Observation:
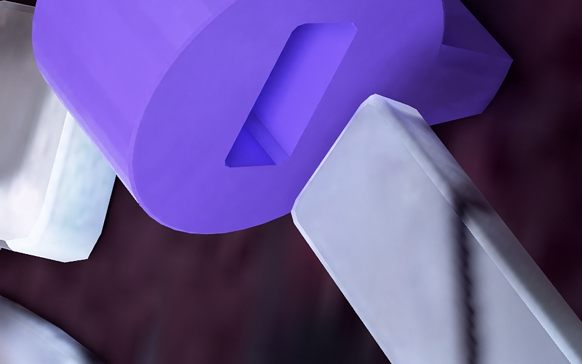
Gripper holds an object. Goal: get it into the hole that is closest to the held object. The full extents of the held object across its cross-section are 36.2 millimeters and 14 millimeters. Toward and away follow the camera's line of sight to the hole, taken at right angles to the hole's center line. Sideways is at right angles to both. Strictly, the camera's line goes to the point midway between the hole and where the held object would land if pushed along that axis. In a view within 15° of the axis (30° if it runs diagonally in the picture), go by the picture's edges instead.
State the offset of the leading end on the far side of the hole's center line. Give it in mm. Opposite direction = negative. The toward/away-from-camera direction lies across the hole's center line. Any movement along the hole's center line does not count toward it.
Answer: 4.5
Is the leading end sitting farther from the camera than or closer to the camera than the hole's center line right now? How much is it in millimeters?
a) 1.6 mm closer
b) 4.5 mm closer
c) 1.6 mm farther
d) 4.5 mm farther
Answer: d
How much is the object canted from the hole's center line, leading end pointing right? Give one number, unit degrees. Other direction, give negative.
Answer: 2.4
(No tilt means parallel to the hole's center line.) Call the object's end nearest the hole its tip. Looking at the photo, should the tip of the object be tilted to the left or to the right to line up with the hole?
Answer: To the left.
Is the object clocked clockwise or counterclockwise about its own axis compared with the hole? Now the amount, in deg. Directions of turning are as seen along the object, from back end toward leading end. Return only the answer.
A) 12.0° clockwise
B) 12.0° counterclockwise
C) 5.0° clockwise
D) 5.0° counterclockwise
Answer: A
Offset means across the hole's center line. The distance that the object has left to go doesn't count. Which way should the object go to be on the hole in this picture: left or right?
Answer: left
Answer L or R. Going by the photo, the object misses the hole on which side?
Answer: R
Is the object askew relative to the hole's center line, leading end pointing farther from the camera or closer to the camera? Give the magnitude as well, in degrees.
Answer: farther, 11.7°
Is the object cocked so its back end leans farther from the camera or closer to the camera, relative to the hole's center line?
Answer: closer
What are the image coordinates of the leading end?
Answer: (347, 156)
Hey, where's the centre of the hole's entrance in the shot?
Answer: (291, 95)
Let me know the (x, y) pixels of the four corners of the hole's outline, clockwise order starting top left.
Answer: (296, 23), (362, 22), (285, 164), (220, 168)
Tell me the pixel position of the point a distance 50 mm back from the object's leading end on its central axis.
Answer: (447, 292)
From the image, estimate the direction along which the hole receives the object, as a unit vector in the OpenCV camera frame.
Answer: [-0.51, -0.64, 0.58]
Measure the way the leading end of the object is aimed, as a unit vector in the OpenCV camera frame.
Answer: [-0.39, -0.57, 0.73]
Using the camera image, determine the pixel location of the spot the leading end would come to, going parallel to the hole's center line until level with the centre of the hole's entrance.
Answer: (301, 101)
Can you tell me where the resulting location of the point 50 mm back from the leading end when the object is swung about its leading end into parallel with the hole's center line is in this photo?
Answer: (472, 307)
